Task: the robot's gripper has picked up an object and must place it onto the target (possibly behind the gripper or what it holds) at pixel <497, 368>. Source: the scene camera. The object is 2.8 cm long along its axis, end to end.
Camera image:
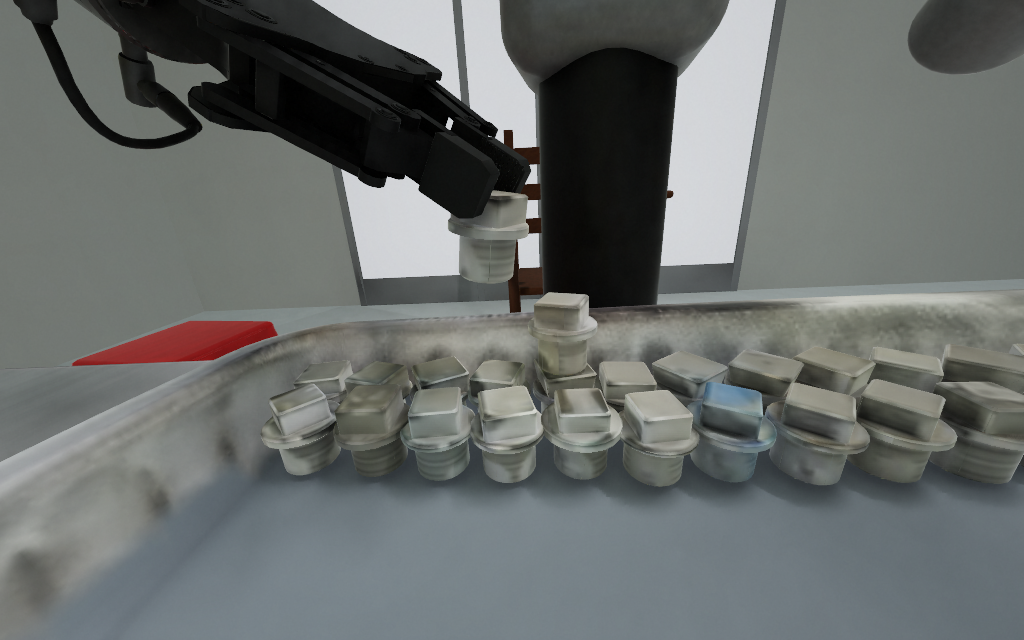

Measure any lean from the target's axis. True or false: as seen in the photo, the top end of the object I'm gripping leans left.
False

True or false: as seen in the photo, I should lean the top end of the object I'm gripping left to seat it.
True

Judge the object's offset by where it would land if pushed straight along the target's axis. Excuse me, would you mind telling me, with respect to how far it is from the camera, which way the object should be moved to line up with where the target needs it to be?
Farther from the camera

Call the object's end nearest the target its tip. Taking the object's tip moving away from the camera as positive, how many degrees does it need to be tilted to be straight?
-5.8°

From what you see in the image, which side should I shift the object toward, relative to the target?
The right

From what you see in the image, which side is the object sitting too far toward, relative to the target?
The left
